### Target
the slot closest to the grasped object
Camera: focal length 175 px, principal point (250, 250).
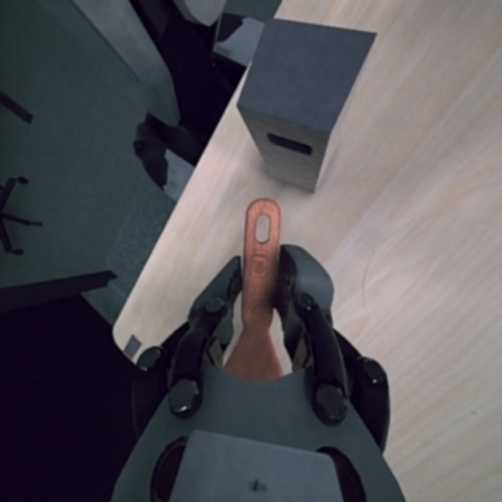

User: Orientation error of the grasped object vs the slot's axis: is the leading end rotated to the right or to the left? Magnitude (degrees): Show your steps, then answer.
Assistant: Leading end at (264, 198)
50 mm back along its center line: (259, 268)
If it were straight, that would be at (237, 262)
The difference has a component of 22.7 px to the right
At about 1.35 px/mm, that's 22.7 / 1.35 = 16.8 mm
Its back end leans asin(16.8 / 50) = 20° that way, so its leading end points to the left
Final answer: left, 20°
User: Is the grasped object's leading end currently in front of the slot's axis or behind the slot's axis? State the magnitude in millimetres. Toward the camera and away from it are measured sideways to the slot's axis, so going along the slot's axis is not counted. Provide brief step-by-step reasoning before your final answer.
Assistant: Leading end at (264, 198), slot at (289, 144)
Gap along the axis ≈ 31.1 mm
Pushed straight in, it lands at (283, 153)
Its miss has a component of 10.2 px away from the viewer
Scale that way ≈ 0.67 px/mm
Offset = 10.2 / 0.67 = 15.2 mm
Final answer: behind, 15.2 mm
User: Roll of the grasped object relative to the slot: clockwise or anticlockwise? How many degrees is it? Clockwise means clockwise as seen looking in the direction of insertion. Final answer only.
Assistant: clockwise, 14°
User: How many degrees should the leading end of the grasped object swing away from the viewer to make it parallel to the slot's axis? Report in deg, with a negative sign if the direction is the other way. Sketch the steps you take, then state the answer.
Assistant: If it were straight, the grasped object would be seen about 84° from end-on
It's seen about 83° from end-on
Its back end leans 84 - 83 = 1° toward the viewer, so its leading end points away from the viewer
Final answer: -1
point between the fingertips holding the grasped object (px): (259, 259)
